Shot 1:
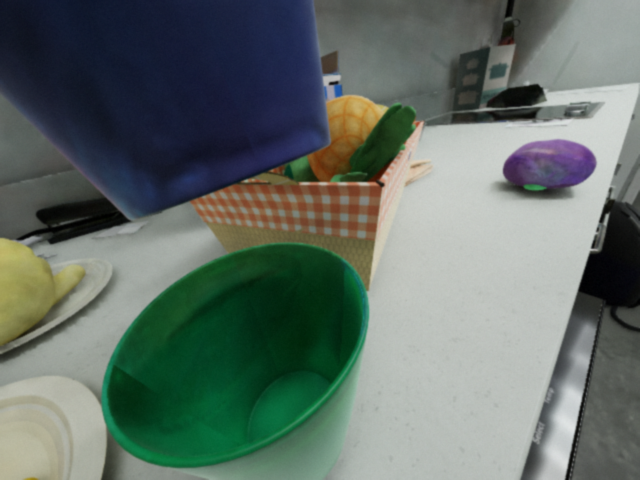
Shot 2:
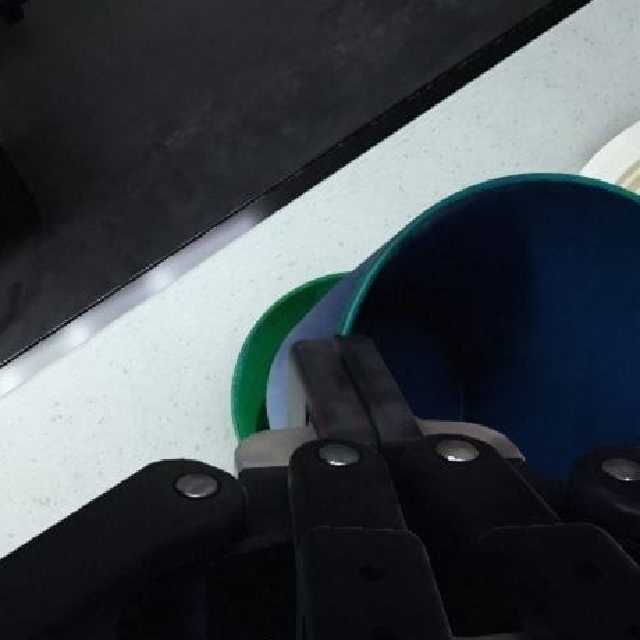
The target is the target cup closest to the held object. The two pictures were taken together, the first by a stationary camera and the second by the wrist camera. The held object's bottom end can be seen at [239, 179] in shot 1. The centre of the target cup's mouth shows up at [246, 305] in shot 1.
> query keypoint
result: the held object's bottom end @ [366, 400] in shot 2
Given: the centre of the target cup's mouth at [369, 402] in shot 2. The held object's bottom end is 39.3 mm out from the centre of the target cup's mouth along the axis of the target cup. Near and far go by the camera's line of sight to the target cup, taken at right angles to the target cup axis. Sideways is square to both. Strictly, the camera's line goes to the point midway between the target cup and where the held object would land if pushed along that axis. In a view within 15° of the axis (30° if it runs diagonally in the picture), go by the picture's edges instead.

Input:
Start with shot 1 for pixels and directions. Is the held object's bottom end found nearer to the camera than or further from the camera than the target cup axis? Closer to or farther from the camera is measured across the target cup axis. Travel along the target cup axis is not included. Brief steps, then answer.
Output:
Shot 1: leading end at [239, 179], target cup at [246, 305]
Shot 2: leading end at [366, 400], target cup at [369, 402]
Let g be the gap along the axis, d the offset away from shot 1's camera, and s the offset to the right in shot 1
s ≈ 10.4 mm
In shot 1 it looks 30.8 mm out along the axis: 0.77 g + 0.64 d - 0.05 s = 30.8
In shot 2 it looks -0.8 mm across the axis (down is positive): 0.97 d - 0.26 s = -0.8
Solving: g = 39.0 mm, d = 2.0 mm
=> Further

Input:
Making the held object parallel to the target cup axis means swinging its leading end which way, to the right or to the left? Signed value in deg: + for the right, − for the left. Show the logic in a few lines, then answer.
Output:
Leading end at [239, 179]
30 mm back along its center line: [176, 45]
If it were straight, that would be at [191, 31]
The difference has a component of 18.1 px to the left
At about 5.14 px/mm, that's 18.1 / 5.14 = 3.5 mm
Its rear end leans asin(3.5 / 30) = 7° that way, so its leading end points to the right
=> -7

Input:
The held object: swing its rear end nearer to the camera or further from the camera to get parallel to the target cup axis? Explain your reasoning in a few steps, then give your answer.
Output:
If it were straight, the held object would be seen about 78° from end-on
It's seen about 89° from end-on
Its rear end leans 89 - 78 = 11° further from the camera, so its leading end points nearer to the camera
=> Nearer

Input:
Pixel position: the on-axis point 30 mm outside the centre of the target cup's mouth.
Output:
[212, 224]

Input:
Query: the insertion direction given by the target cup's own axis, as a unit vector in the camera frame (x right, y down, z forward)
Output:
[0.14, 0.85, 0.50]

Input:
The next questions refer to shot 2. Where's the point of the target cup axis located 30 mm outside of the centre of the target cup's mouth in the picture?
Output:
[394, 386]

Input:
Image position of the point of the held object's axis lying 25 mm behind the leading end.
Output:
[409, 402]

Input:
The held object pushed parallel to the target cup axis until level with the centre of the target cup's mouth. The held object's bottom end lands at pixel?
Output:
[337, 420]

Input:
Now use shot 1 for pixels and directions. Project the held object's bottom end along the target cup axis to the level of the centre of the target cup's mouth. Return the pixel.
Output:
[275, 289]
